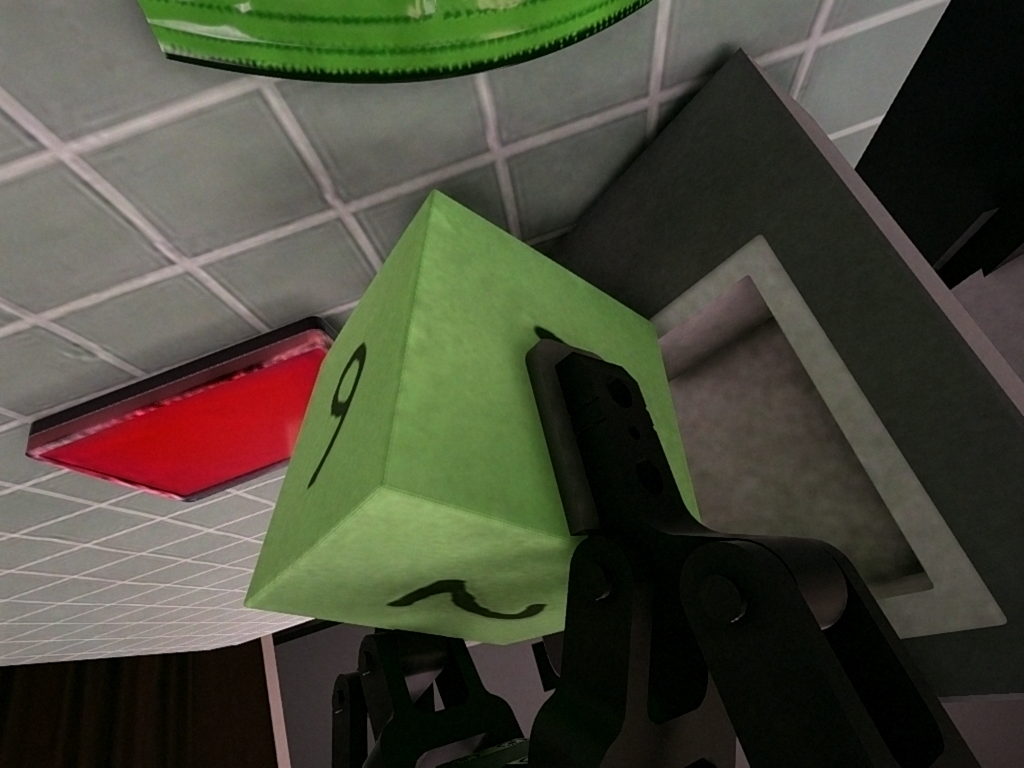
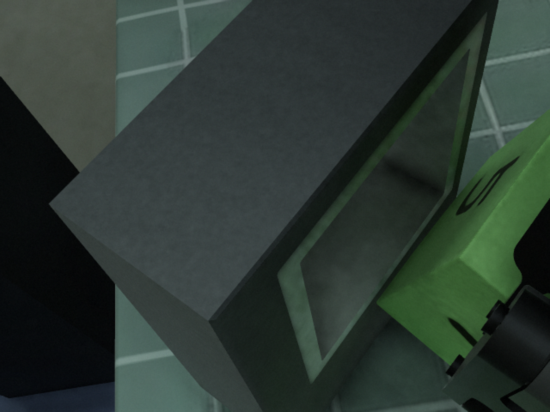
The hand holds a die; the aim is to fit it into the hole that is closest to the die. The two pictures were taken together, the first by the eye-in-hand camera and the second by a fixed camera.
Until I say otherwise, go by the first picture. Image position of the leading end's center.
[581, 486]
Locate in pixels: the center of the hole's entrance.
[689, 472]
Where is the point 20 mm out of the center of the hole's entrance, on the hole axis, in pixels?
[642, 475]
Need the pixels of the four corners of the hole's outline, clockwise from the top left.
[560, 409], [750, 273], [936, 590], [637, 643]
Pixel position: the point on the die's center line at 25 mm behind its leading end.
[510, 460]
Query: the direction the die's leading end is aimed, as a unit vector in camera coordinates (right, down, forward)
[0.81, 0.37, 0.46]
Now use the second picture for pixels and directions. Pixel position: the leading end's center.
[475, 193]
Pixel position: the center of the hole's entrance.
[388, 220]
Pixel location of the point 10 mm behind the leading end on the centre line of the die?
[502, 214]
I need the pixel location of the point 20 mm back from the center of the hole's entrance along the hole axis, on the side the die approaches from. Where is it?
[450, 255]
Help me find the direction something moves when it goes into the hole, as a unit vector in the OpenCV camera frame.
[-0.78, -0.48, 0.39]
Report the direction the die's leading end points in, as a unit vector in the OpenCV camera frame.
[-0.76, -0.64, 0.10]
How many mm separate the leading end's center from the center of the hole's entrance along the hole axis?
15 mm
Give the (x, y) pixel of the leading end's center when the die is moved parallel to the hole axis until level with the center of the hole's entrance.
[432, 170]
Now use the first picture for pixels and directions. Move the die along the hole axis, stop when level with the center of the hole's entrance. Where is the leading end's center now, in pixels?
[616, 483]
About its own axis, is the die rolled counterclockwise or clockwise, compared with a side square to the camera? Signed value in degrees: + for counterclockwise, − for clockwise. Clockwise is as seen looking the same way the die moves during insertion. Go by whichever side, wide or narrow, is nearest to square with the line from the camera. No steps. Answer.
34.6
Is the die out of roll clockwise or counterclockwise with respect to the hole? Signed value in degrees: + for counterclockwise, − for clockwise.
1.4
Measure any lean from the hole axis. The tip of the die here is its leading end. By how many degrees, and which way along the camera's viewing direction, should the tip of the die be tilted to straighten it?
3.7° away from the camera
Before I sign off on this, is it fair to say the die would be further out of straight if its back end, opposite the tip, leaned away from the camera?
Yes
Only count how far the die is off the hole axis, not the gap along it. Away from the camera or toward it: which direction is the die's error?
Away from the camera.
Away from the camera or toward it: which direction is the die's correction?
Toward the camera.
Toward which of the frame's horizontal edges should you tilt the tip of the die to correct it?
Toward the top edge
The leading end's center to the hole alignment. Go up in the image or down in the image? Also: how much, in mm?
1 mm up
